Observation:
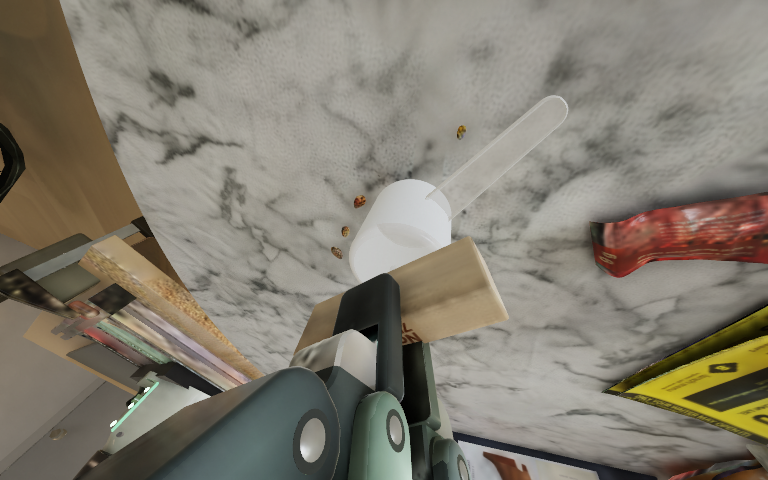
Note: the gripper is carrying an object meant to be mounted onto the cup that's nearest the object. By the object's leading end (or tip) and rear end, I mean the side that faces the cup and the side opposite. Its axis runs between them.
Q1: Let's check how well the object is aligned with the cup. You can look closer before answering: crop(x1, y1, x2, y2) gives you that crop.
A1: crop(280, 140, 550, 410)
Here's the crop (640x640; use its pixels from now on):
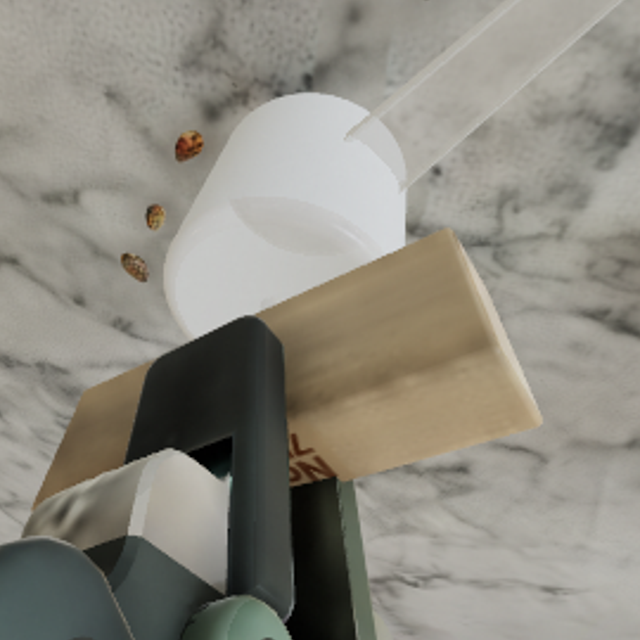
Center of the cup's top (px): (274,311)
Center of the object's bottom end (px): (260,346)
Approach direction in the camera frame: [0.23, -0.57, 0.78]
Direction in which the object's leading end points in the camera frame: [0.10, -0.55, 0.83]
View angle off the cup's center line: 45 degrees
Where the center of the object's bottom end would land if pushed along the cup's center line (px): (268,322)
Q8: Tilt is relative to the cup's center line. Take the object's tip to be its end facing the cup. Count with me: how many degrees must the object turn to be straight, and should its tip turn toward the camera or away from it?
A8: 4 degrees, toward the camera.
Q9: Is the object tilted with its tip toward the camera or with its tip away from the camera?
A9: It's tilted 4° with its tip away from the camera.
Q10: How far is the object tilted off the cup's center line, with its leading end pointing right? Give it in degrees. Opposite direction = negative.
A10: -7
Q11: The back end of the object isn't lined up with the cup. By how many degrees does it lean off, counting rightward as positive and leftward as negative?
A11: +7°
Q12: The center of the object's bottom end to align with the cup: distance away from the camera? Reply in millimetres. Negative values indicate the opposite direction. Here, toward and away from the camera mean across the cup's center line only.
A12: -3
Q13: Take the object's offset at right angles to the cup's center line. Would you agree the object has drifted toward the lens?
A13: No
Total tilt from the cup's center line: 8 degrees
